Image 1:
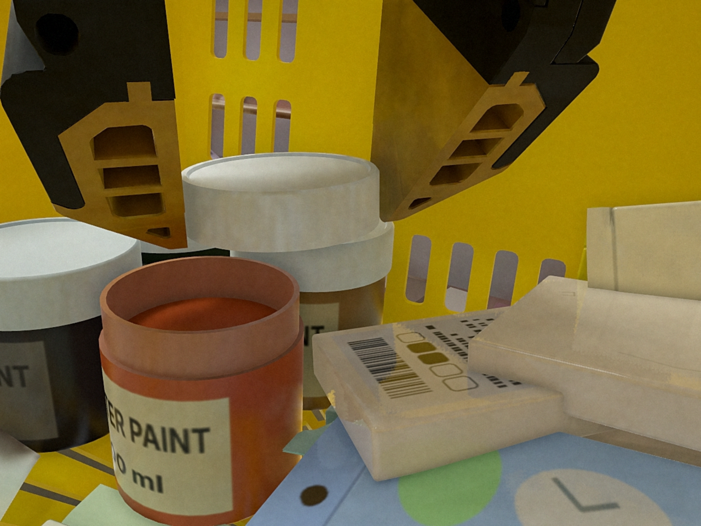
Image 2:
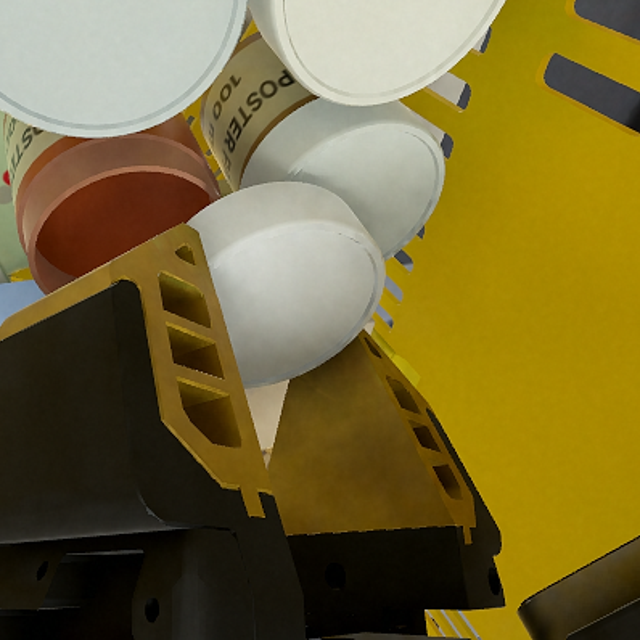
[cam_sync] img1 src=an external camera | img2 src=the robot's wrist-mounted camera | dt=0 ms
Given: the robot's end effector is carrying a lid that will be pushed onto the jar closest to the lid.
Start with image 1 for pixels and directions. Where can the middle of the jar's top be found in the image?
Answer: (203, 289)
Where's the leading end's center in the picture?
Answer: (282, 221)
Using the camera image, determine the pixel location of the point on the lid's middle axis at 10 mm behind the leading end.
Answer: (280, 186)
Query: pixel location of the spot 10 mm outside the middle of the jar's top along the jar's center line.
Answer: (201, 251)
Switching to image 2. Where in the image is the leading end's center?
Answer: (260, 273)
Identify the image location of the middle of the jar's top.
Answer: (134, 250)
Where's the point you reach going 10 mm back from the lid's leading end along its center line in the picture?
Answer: (274, 301)
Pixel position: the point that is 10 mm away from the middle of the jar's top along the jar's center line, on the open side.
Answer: (144, 279)
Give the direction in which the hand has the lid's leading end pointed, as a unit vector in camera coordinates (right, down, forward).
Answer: [-0.33, -0.67, 0.66]
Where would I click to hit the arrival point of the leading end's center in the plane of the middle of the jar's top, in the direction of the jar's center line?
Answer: (244, 243)
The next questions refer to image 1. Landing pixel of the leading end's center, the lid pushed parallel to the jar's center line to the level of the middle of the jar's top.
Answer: (282, 259)
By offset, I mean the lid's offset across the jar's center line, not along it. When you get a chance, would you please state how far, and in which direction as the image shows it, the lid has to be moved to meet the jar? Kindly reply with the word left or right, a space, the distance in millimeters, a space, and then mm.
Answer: left 21.2 mm
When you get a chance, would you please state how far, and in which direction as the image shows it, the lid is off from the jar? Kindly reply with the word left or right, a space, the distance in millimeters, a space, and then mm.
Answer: right 21.2 mm
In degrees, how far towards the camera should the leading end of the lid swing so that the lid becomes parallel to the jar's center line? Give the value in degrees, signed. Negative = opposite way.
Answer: -0.9
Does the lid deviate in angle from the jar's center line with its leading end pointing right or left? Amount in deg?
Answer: 3.1 degrees right
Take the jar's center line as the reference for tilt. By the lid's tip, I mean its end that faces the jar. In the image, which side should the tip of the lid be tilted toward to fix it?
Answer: Left
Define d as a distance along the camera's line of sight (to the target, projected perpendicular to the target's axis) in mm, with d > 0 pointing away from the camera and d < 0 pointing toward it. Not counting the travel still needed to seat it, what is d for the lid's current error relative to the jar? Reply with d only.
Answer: 19.7
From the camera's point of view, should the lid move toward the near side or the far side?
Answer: Toward the near side.
